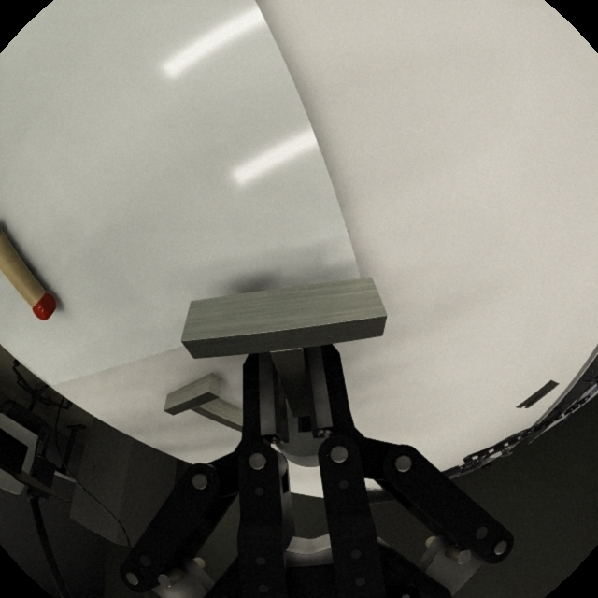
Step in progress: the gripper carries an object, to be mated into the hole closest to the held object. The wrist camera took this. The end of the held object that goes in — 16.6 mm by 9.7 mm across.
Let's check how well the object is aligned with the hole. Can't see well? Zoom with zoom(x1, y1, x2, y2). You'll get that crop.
zoom(180, 330, 340, 490)
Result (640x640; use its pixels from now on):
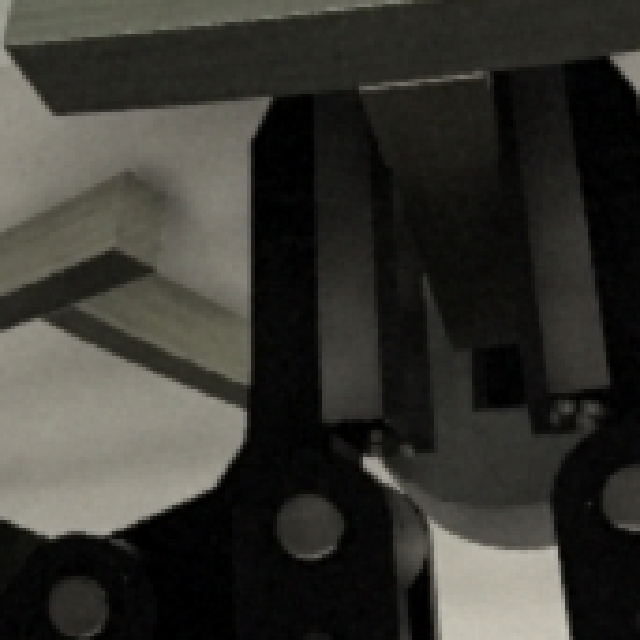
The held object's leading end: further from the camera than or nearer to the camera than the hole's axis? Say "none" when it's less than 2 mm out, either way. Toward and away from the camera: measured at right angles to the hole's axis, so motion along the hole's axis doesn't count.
none
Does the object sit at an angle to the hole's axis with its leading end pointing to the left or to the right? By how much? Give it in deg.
0.8° left
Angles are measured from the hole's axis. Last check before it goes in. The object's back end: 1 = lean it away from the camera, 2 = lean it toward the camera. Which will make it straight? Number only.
1
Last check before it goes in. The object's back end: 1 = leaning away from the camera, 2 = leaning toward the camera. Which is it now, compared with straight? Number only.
2
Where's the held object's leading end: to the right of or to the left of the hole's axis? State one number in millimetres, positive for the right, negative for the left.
0
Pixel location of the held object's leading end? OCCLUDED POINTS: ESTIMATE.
(487, 287)
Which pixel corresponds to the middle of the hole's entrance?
(508, 350)
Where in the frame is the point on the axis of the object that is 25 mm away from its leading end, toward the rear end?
(464, 197)
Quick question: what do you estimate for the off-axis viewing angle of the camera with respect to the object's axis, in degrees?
23.1
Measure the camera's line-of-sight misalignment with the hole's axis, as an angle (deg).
23.9
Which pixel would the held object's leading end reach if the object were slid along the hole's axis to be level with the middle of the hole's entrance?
(506, 354)
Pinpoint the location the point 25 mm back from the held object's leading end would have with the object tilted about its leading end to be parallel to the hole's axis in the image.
(457, 183)
